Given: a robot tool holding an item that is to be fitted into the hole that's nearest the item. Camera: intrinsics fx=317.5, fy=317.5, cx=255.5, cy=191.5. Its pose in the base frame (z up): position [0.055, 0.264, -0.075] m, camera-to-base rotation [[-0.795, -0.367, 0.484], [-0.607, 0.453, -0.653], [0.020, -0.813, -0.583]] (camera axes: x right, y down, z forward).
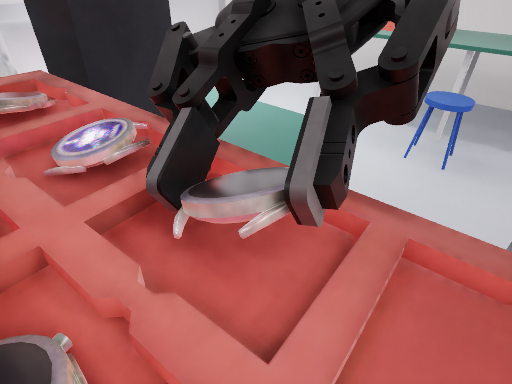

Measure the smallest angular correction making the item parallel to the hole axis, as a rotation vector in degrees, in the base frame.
[-10, -22, 0]

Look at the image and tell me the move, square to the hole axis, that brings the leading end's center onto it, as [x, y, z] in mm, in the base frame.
[10.0, 0.2, 0.0]

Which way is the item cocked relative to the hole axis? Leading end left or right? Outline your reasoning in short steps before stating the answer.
Leading end at [248, 208]
10 mm back along its center line: [243, 182]
If it were straight, that would be at [248, 185]
The difference has a component of 4.8 px left
At about 2.81 px/mm, that's 4.8 / 2.81 = 1.7 mm
Its top leans asin(1.7 / 10) = 10° that way, so its leading end points right
So: Right

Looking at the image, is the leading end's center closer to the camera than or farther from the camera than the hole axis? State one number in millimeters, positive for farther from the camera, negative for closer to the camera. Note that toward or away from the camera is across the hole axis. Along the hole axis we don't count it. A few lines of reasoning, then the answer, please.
Leading end at [248, 208], hole at [228, 222]
Gap along the axis ≈ 12.2 mm
Pushed straight in, it lands at [248, 232]
Its miss has a component of 10.8 px closer to the camera
Scale that way ≈ 1.69 px/mm
Offset = 10.8 / 1.69 = 6.4 mm
So: -6.4

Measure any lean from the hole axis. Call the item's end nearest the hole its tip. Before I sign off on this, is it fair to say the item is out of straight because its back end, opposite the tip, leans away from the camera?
Yes

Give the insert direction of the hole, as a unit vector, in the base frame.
[0.00, 0.00, -1.00]

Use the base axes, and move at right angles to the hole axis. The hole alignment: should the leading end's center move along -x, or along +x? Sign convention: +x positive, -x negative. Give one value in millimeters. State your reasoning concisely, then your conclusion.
Move right ≈ -7.7 mm, along [-0.76, -0.65, 0.00]
Move farther from the camera ≈ 6.4 mm, along [0.65, -0.76, 0.00]
x: -7.7 × -0.76 + 6.4 × 0.65 = 10.0 mm
So: 10.0

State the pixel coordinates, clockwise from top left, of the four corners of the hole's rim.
[71, 227], [215, 151], [374, 217], [257, 380]

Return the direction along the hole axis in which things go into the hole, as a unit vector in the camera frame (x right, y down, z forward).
[-0.02, 0.81, 0.58]

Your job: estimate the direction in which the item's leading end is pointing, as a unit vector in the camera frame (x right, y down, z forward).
[0.17, 0.95, 0.24]
